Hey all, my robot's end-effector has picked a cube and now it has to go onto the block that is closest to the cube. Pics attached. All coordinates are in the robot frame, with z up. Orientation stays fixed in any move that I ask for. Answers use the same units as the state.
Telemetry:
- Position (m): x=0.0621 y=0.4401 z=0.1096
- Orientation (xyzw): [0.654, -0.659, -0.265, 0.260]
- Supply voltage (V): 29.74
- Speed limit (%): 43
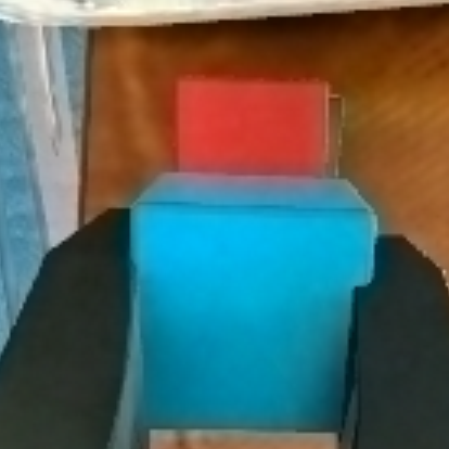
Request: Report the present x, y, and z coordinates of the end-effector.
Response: x=0.0621 y=0.4401 z=0.1096
